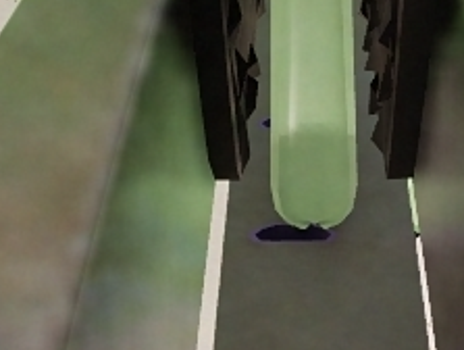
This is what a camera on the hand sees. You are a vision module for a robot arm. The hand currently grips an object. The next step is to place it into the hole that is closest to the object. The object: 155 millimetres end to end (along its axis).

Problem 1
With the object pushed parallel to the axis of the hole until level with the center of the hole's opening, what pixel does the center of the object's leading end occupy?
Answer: (314, 270)
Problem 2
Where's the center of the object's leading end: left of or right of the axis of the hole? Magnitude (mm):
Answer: Right, 4.3 mm
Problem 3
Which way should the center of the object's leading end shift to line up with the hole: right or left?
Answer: Left
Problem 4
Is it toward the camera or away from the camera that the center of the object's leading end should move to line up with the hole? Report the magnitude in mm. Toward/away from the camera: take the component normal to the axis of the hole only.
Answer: Away, 10.2 mm
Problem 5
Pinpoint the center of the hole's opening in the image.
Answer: (293, 232)
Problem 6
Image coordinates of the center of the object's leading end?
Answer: (314, 224)
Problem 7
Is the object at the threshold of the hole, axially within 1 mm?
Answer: No
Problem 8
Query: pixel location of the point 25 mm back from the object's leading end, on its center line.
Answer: (313, 136)
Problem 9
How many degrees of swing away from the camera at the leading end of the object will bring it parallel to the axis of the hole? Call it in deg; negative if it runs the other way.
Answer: -0.9
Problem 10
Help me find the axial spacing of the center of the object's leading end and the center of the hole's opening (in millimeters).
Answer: 16.2 mm
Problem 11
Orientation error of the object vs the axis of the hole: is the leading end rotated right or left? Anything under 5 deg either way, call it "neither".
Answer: neither
